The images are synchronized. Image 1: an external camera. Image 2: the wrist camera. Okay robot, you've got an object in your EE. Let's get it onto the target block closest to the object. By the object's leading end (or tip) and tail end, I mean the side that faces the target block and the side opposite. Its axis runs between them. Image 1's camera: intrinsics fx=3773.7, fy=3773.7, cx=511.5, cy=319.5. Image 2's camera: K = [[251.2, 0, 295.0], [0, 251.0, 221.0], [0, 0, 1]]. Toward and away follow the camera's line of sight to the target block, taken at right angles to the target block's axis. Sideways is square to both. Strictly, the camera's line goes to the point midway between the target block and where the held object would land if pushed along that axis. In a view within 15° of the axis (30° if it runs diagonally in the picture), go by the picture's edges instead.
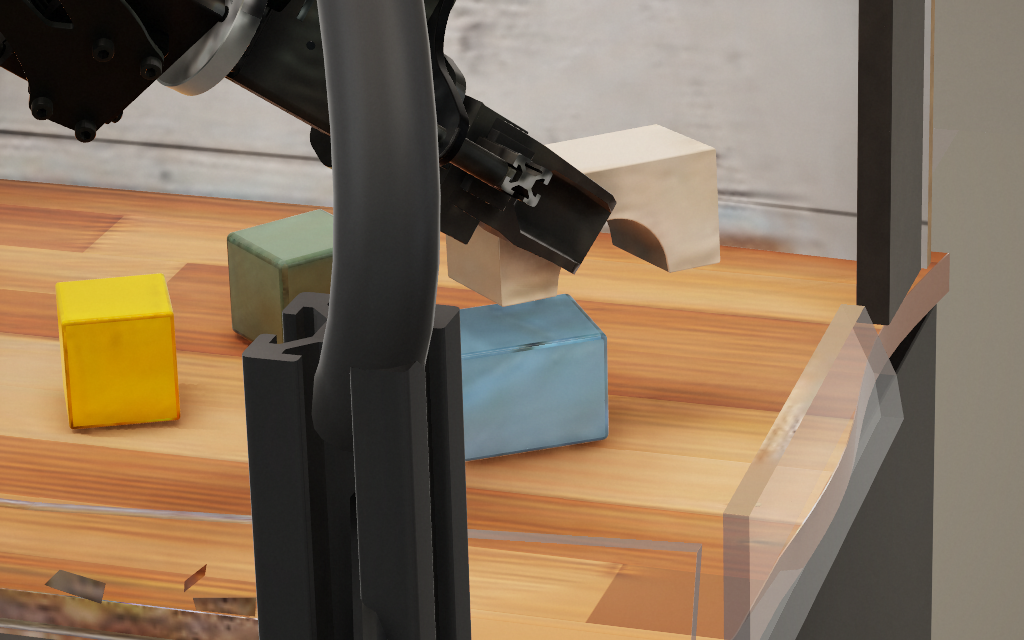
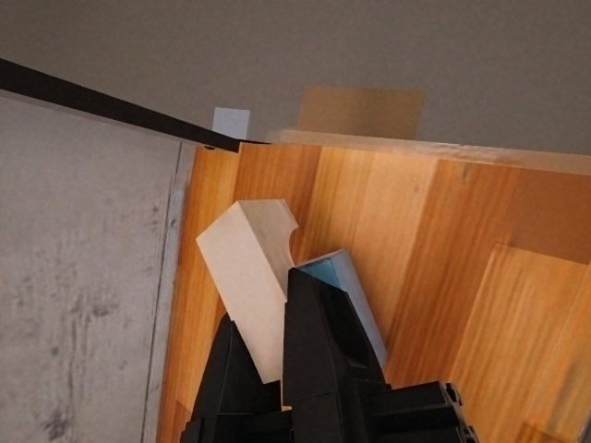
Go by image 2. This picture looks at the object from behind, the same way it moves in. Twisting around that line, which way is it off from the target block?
Counterclockwise.
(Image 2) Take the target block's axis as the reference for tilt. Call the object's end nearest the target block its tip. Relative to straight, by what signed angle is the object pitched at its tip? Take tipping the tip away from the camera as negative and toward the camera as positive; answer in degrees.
+5°
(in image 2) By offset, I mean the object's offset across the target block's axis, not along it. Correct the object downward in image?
Yes
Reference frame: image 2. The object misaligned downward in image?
No
